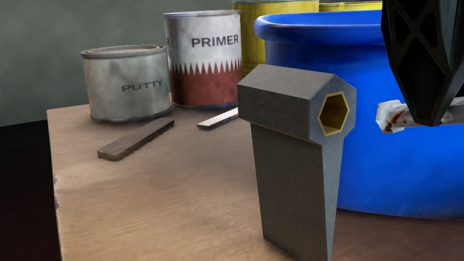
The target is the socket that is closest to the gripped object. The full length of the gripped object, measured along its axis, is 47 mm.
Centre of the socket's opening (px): (334, 113)
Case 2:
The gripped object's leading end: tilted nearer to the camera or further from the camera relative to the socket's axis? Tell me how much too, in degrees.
Further, 7 degrees
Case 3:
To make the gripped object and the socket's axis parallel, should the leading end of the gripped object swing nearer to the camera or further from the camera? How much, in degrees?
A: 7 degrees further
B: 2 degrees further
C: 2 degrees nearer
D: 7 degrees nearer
D
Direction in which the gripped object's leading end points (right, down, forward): [-0.53, 0.05, 0.85]
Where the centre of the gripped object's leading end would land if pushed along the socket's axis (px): (335, 106)
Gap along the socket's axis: 21.6 mm
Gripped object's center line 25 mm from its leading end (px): (460, 110)
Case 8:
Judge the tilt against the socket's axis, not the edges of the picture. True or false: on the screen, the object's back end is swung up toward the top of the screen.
True
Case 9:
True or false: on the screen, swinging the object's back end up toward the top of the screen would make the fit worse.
True
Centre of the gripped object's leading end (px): (385, 117)
